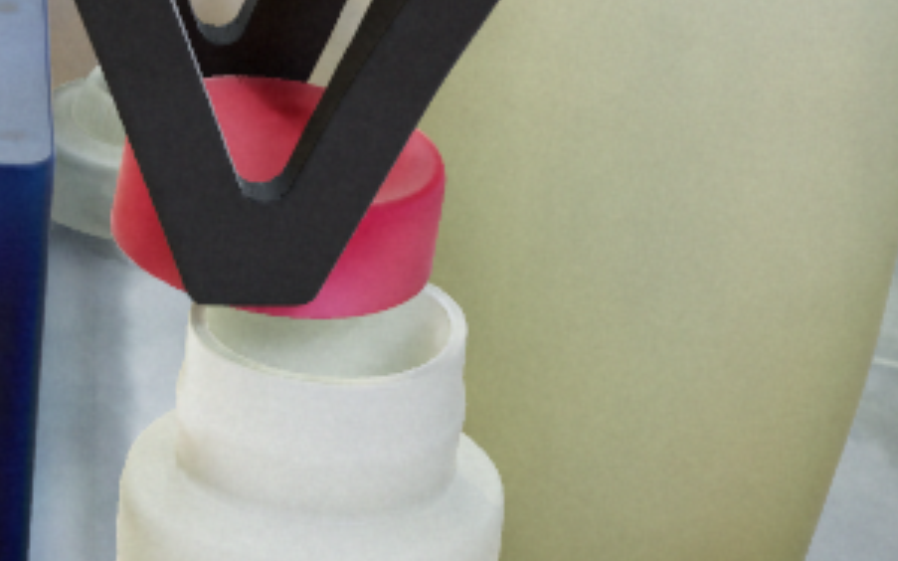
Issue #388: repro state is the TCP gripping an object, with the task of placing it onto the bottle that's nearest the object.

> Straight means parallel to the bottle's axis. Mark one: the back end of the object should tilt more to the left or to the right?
left

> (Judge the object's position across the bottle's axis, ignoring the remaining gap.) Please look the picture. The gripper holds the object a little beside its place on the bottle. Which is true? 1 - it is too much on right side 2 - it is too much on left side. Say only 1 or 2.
2

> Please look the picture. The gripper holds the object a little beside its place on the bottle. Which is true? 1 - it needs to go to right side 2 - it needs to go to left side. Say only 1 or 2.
1

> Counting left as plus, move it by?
-7.4 mm

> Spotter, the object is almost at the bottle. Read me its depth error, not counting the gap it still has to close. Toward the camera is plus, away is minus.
-10.8 mm

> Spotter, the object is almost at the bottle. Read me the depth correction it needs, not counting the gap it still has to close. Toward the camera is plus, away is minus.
+10.8 mm

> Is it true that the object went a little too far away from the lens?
Yes
